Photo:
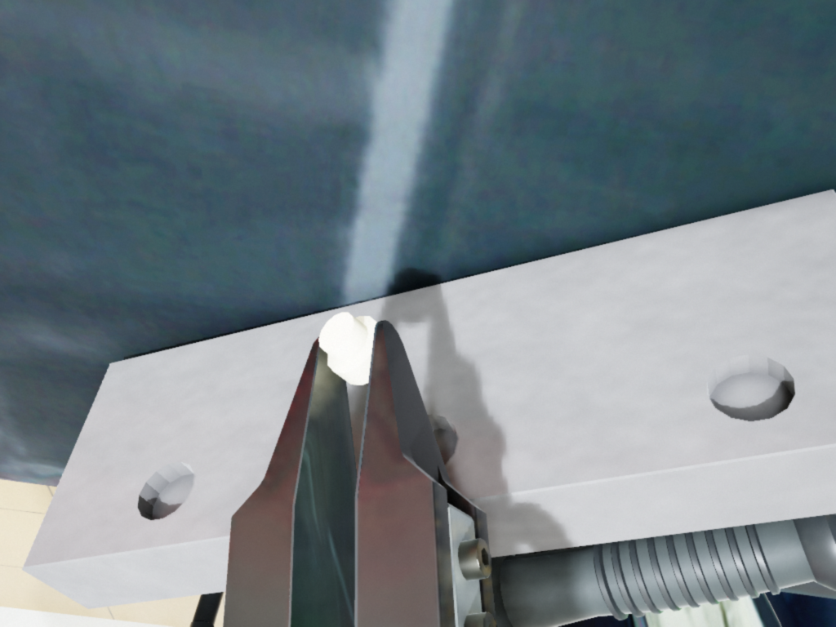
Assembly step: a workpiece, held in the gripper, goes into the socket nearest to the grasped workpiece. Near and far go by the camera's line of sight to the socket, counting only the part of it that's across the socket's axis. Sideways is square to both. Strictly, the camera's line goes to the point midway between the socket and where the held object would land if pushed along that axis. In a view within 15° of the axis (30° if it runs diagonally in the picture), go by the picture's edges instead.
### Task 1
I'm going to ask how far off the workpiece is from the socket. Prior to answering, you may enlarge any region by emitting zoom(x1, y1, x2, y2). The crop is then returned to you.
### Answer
zoom(240, 220, 520, 500)
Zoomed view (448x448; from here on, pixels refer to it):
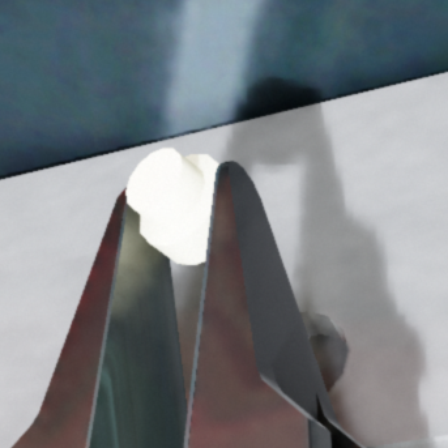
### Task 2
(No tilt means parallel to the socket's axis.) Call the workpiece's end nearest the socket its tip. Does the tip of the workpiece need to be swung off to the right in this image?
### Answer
No.
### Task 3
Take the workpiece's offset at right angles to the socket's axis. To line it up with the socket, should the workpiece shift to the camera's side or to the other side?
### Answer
the other side
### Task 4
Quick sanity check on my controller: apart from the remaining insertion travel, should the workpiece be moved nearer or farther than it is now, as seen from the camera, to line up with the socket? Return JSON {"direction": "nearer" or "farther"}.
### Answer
{"direction": "farther"}
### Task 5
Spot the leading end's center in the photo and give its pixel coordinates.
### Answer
x=209, y=222
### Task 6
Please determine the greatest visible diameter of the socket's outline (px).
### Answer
115
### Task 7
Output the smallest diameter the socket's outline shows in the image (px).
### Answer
89
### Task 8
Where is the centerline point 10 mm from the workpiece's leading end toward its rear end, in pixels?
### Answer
x=153, y=178
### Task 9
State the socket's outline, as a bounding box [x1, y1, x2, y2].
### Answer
[240, 311, 348, 410]
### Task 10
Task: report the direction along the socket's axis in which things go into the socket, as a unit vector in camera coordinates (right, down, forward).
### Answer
[0.35, 0.66, 0.67]
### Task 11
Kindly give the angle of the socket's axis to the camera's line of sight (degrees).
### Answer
39
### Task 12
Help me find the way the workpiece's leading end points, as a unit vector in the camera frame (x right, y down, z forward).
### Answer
[0.57, 0.52, 0.64]
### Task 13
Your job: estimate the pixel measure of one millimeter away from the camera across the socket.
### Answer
5.7
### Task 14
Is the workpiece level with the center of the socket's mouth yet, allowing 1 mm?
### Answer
no
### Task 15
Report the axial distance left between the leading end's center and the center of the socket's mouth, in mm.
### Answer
35.2
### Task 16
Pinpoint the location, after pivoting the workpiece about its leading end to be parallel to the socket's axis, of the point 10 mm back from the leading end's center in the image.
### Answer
x=173, y=166
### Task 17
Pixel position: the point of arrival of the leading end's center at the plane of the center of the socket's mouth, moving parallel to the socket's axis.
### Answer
x=311, y=382
